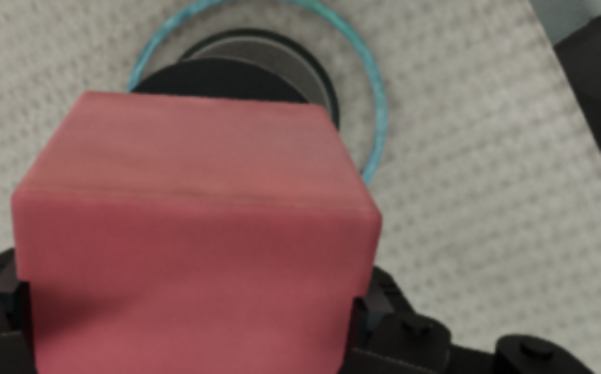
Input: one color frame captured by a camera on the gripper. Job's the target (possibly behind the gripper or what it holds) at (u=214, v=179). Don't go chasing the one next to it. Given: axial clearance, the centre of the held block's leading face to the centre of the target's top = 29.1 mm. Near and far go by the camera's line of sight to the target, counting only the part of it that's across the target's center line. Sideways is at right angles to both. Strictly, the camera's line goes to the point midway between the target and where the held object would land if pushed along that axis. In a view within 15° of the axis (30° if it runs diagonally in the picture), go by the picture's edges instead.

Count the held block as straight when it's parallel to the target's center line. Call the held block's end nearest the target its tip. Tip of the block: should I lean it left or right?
Right.
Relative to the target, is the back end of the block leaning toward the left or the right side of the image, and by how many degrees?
Toward the right side, 11.5 degrees
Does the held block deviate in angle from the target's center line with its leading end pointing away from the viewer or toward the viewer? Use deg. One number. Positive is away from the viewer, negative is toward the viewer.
-0.8
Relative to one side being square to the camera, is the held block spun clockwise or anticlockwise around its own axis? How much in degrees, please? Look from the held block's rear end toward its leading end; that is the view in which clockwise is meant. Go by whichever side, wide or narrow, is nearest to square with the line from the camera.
1.3° clockwise
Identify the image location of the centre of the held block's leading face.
(194, 204)
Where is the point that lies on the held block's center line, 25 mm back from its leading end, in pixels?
(191, 245)
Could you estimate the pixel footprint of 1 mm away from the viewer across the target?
2.7
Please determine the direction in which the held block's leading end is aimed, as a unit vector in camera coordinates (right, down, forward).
[0.01, -0.39, 0.92]
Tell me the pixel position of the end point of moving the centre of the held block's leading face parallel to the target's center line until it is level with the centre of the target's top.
(210, 176)
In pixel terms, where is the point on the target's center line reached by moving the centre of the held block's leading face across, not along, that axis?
(198, 208)
